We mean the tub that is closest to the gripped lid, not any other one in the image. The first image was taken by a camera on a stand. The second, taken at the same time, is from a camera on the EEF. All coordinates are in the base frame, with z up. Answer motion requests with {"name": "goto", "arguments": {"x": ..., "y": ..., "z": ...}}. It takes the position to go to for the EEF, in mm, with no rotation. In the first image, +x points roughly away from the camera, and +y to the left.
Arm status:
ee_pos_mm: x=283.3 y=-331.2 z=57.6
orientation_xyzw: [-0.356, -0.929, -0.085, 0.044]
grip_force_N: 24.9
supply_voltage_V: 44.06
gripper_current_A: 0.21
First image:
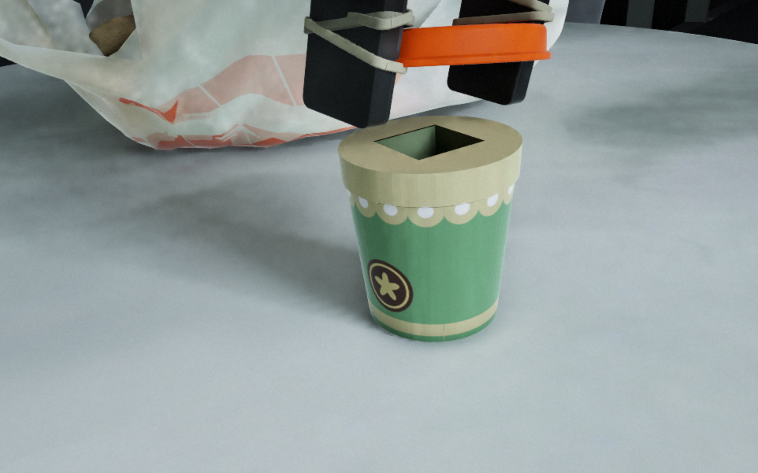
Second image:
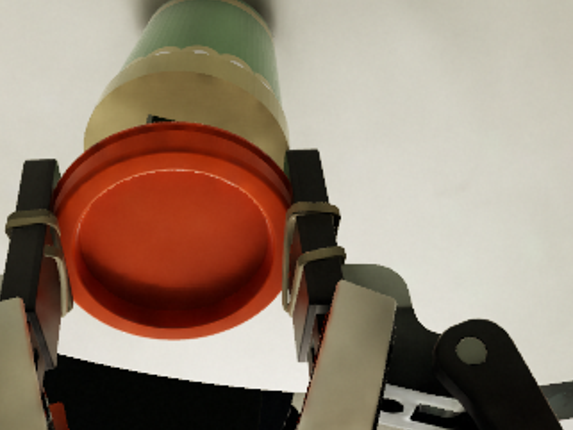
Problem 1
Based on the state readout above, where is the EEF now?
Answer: x=283.3 y=-331.2 z=57.6

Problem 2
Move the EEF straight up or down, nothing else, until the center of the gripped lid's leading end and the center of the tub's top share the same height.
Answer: {"name": "goto", "arguments": {"x": 283.3, "y": -331.2, "z": 37.8}}
